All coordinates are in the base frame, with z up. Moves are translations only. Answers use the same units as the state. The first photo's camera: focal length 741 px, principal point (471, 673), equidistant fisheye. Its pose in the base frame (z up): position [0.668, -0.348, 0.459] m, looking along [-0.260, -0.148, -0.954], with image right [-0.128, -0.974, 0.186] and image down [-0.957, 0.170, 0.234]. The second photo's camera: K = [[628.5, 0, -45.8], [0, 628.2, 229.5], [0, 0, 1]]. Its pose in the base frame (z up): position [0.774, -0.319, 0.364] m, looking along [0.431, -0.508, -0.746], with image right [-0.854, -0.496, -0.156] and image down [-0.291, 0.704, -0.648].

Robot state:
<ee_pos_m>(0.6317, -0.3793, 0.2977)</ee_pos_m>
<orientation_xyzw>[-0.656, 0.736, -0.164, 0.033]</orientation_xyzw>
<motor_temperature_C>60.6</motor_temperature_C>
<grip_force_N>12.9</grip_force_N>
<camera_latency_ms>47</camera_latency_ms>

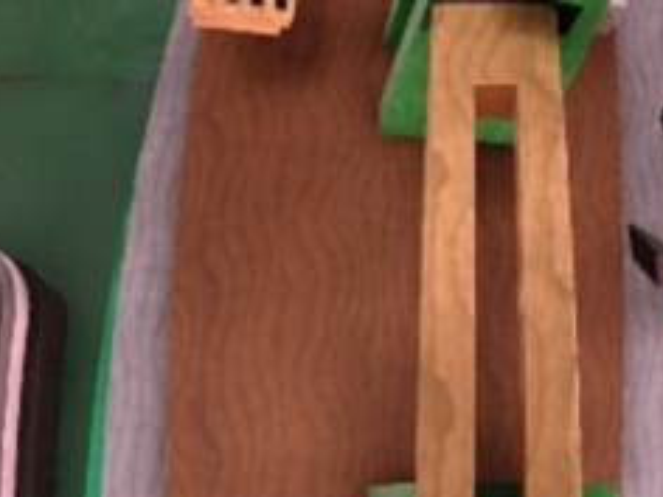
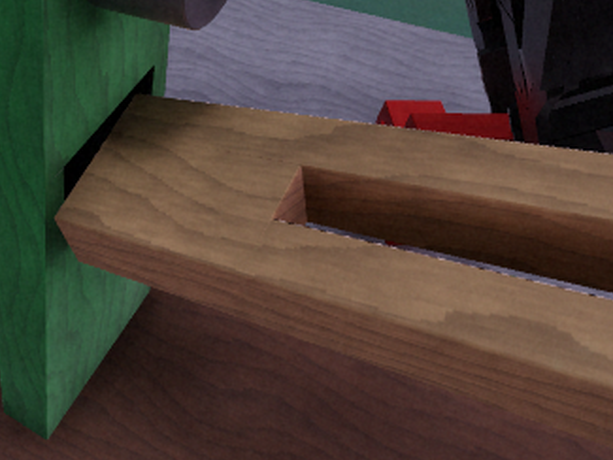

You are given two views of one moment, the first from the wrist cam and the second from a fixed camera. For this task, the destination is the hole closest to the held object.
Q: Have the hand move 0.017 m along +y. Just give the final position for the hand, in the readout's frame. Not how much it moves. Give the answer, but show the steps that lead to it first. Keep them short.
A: Now at (0.6317, -0.3793, 0.2977)
Move by (0.0000, 0.0170, 0.0000)
x: 0.6317 + 0.0000 = 0.6317
y: -0.3793 + 0.0170 = -0.3623
z: 0.2977 + 0.0000 = 0.2977
=> (0.6317, -0.3623, 0.2977)
